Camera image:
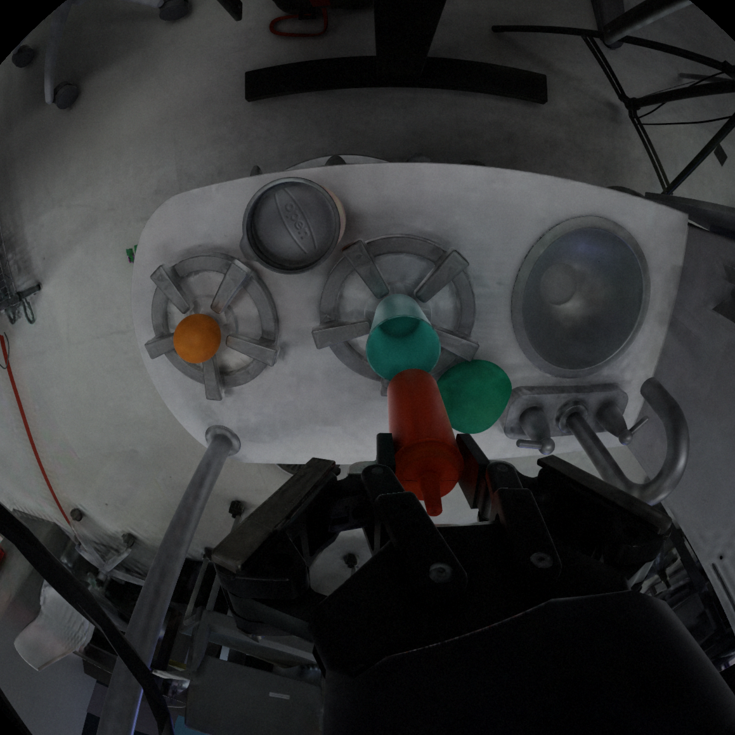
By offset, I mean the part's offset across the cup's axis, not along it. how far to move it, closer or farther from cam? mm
closer, 30.4 mm

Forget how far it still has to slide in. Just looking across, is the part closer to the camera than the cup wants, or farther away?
farther away

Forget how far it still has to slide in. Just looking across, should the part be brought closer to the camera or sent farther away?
closer

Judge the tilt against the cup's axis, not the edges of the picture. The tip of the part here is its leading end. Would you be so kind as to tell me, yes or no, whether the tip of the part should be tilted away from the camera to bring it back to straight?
No

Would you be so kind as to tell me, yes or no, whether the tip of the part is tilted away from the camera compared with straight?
Yes

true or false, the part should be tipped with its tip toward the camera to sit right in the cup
true

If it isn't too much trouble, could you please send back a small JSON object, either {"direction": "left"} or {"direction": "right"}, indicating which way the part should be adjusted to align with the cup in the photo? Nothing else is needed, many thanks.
{"direction": "left"}
